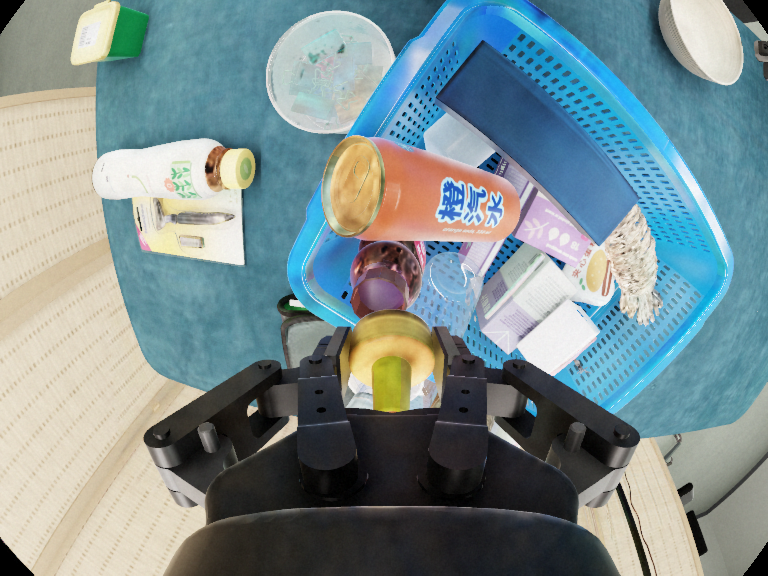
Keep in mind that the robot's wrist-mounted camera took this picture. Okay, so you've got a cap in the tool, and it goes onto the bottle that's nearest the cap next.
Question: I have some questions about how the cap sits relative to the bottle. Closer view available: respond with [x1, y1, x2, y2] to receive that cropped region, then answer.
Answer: [280, 220, 500, 440]
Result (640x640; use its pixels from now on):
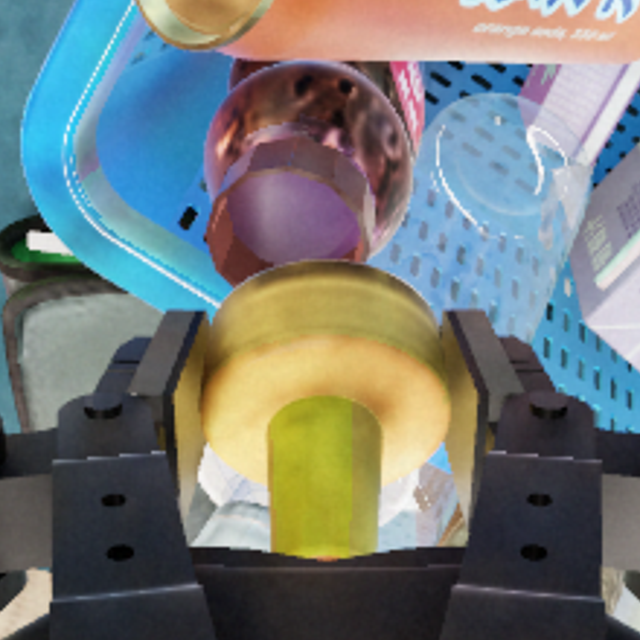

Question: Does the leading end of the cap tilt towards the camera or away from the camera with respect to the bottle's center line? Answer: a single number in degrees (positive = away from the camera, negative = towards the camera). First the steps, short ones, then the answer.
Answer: If it were straight, the cap would be seen about 36° from end-on
It's seen about 45° from end-on
Its back end leans 45 - 36 = 9° away from the camera, so its leading end points towards the camera
So: -9

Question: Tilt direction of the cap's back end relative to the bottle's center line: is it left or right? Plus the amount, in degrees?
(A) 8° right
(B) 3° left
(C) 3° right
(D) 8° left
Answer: A

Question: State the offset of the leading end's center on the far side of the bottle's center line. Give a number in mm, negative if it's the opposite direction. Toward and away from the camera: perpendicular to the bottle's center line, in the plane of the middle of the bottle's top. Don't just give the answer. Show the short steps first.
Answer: Leading end at [324, 343], bottle at [286, 242]
Gap along the axis ≈ 36.0 mm
Pushed straight on, it lands at [342, 242]
Its miss has a component of 12.9 px towards the camera
Scale that way ≈ 4.13 px/mm
Offset = 12.9 / 4.13 = 3.1 mm
So: -3.1

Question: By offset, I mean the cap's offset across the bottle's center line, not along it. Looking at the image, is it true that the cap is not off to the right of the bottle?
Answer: No

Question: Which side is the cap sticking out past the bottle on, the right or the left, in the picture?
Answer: right

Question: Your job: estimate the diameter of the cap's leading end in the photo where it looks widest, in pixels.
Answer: 231 px

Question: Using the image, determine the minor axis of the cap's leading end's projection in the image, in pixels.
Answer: 163 px

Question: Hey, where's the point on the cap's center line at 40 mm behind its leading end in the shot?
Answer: [324, 536]

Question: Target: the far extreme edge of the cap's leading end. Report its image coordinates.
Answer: [302, 416]

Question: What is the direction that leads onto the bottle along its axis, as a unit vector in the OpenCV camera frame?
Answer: [0.13, -0.45, 0.88]

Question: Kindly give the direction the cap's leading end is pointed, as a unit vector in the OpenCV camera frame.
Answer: [0.02, -0.59, 0.81]

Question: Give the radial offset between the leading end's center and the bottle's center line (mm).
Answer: 11.9 mm
